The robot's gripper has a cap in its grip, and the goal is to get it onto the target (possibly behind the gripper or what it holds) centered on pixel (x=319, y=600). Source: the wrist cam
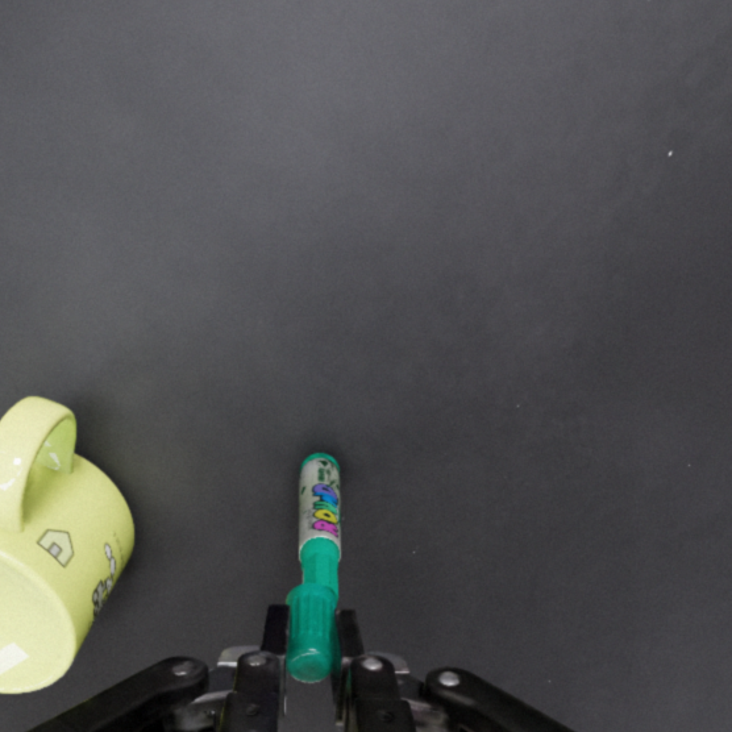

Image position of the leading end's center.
[310, 603]
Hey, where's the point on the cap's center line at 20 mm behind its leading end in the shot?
[309, 641]
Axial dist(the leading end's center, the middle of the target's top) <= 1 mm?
yes
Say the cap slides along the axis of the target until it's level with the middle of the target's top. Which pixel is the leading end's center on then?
[310, 601]
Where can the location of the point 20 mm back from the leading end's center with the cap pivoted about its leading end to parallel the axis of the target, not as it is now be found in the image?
[309, 639]
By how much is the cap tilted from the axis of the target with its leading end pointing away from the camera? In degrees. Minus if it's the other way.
-2
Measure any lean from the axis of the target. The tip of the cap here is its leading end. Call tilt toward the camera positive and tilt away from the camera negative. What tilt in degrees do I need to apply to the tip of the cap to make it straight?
-2°
